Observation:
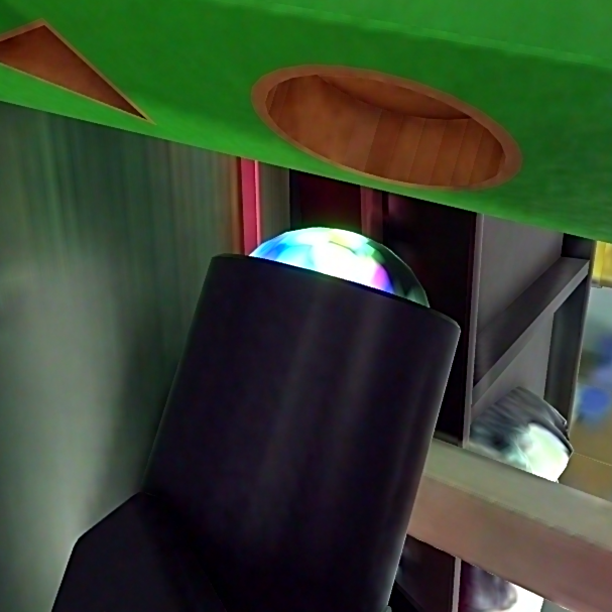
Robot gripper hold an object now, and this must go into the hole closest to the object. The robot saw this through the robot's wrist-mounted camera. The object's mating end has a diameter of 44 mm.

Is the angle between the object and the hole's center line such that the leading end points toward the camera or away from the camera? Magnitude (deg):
away, 1°
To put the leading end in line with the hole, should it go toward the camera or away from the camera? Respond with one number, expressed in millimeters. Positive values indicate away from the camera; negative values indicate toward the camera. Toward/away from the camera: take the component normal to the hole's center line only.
5.7
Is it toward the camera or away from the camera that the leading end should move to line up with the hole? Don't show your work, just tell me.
away
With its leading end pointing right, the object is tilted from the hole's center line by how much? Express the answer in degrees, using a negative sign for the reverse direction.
0
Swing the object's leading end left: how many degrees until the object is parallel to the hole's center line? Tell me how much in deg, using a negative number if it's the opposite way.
0
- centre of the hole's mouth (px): (381,139)
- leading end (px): (351,235)
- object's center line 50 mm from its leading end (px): (269,518)
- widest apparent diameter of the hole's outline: 248 px
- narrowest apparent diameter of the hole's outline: 92 px
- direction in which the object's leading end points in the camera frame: [0.28, -0.96, 0.09]
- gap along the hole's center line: 20.1 mm
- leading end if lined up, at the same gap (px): (351,241)
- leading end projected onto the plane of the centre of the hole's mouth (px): (383,127)
